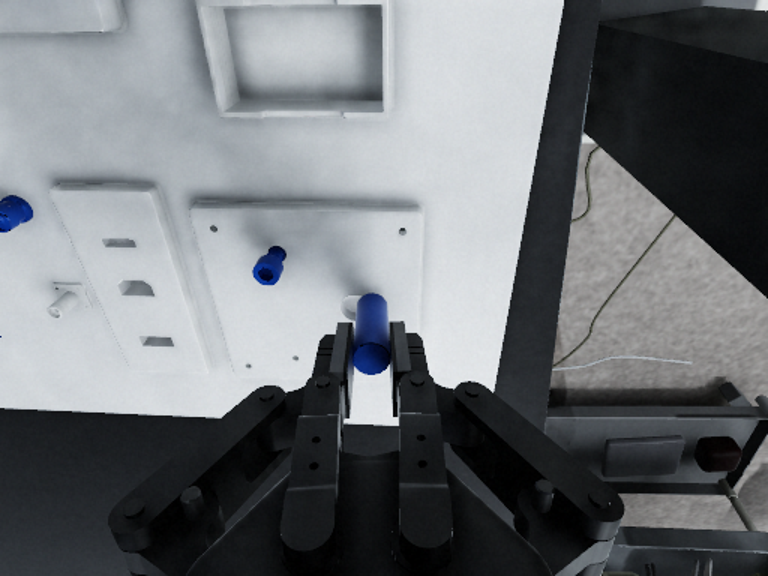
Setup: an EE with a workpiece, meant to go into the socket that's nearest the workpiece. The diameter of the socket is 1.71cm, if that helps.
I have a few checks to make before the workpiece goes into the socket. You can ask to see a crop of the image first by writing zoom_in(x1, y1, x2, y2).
zoom_in(280, 240, 450, 410)
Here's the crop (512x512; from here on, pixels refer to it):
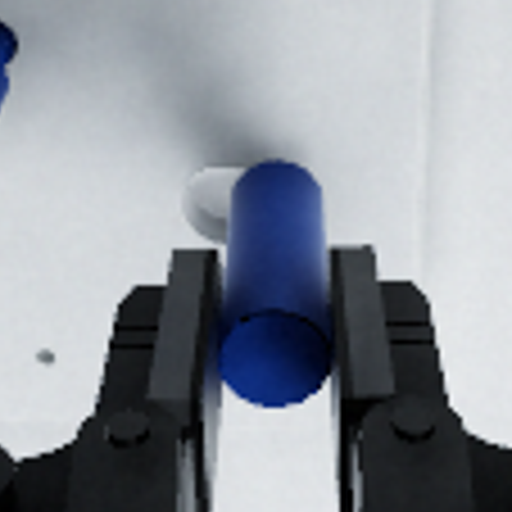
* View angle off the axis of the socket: 38°
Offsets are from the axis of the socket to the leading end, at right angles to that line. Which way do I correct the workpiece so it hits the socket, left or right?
left
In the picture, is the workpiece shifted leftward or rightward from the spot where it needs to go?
It's shifted rightward.
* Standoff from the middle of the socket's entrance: 3.3 mm
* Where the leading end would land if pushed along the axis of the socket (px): [278, 190]
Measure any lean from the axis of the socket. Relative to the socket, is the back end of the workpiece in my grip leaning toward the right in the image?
Yes
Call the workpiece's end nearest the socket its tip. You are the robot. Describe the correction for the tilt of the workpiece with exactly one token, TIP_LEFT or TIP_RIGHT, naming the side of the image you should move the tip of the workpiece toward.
TIP_RIGHT
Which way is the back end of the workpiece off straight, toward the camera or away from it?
Toward the camera, by 11°.
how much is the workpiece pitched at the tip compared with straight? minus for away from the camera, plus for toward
-11°
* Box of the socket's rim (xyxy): [180, 167, 278, 245]
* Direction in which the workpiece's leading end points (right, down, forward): [-0.02, -0.41, 0.91]
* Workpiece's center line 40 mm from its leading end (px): [274, 326]
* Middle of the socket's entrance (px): [230, 207]
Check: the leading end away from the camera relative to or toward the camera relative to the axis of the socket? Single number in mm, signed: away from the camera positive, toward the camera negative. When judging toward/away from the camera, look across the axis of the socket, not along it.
-5.4
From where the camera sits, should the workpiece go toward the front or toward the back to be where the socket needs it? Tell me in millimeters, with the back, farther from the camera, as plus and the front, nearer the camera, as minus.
+5.4 mm
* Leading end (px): [276, 201]
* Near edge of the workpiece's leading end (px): [283, 159]
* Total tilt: 11°
